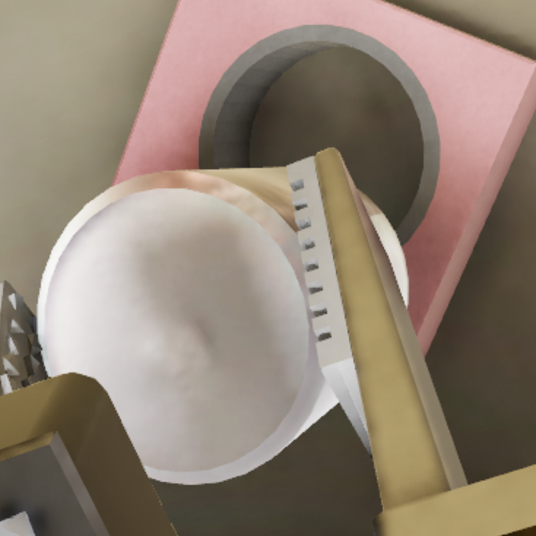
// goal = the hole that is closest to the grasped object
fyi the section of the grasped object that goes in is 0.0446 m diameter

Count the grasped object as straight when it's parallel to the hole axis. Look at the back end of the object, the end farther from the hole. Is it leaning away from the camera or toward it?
Toward it

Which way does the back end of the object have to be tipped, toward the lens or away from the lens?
Away from the lens

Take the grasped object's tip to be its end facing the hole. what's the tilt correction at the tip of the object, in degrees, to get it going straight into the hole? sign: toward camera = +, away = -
+5°

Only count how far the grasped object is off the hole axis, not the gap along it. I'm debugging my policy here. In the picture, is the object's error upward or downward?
Downward

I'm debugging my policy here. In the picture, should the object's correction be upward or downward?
Upward

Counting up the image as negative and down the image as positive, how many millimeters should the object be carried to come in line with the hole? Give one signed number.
-24.5 mm
